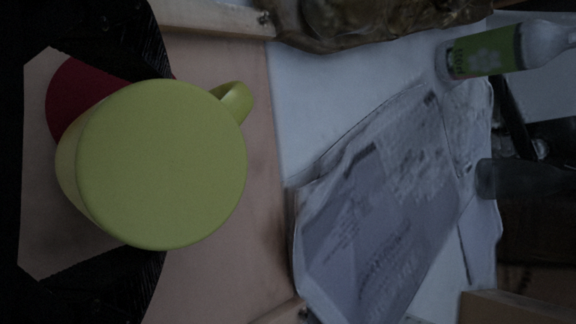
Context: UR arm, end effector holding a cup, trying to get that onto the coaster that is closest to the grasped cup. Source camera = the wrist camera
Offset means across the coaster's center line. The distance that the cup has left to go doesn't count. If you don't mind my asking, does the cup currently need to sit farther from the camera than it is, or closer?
farther

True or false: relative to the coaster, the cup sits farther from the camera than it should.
False

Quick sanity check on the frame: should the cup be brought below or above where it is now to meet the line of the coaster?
Above

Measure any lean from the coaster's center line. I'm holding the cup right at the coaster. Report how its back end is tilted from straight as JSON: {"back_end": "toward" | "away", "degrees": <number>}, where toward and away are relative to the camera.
{"back_end": "toward", "degrees": 3}

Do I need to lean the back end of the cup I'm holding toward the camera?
No.

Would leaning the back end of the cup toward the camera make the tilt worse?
Yes
